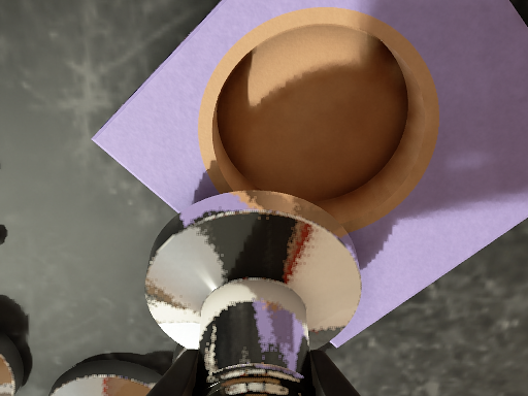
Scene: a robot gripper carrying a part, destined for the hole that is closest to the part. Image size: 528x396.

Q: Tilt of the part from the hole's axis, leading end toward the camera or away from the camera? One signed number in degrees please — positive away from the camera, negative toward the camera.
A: -9

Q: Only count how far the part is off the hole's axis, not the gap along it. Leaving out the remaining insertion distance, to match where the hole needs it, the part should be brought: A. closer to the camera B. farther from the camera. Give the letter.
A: A

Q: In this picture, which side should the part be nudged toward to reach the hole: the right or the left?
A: It should be nudged toward the right.

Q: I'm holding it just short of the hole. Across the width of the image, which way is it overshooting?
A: To the left.

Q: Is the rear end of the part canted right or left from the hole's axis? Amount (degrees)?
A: Left, 1°

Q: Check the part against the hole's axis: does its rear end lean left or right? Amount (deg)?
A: Left, 1°
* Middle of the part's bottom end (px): (253, 275)
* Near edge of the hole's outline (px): (310, 24)
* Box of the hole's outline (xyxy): [212, 23, 424, 227]
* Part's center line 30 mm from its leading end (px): (253, 370)
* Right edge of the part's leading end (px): (357, 265)
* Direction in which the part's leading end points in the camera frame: [-0.02, -0.58, 0.82]
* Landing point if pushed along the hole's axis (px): (254, 244)
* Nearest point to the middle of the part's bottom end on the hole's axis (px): (325, 157)
